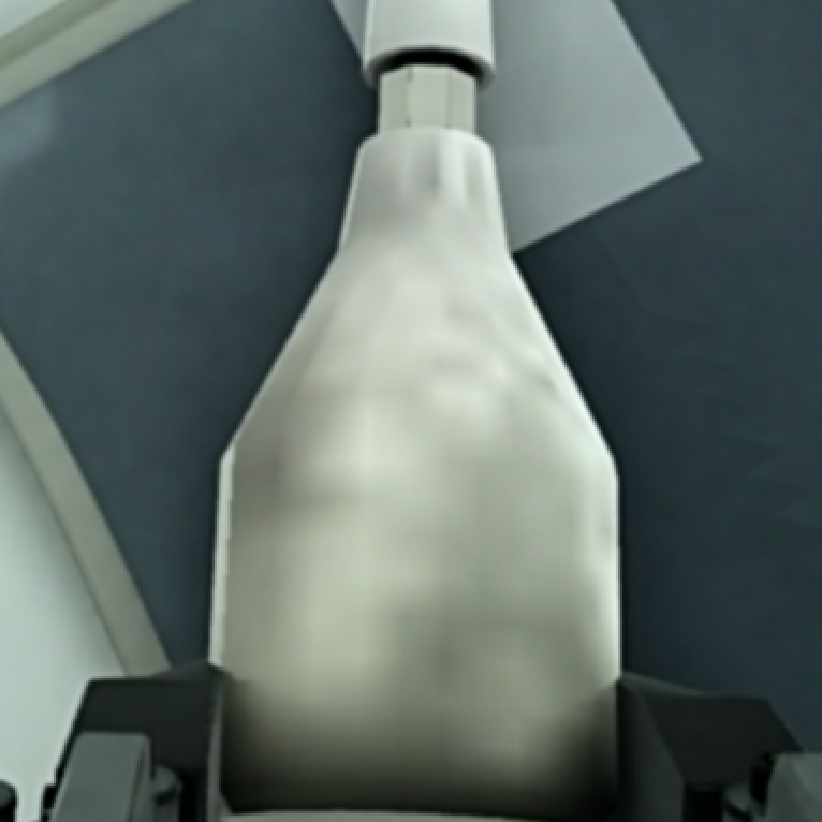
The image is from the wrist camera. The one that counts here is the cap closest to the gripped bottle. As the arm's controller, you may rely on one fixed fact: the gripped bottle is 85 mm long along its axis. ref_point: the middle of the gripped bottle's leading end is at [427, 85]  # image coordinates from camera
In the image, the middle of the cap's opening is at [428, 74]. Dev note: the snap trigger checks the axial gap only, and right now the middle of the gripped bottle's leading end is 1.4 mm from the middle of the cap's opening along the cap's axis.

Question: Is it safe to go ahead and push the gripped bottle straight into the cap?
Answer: Yes. It's lined up and straight, so push it straight in.
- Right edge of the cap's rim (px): [484, 75]
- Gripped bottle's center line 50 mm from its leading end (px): [418, 497]
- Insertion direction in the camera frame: [0.04, -0.92, 0.39]
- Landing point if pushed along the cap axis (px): [427, 74]
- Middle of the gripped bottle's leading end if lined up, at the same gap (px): [428, 85]
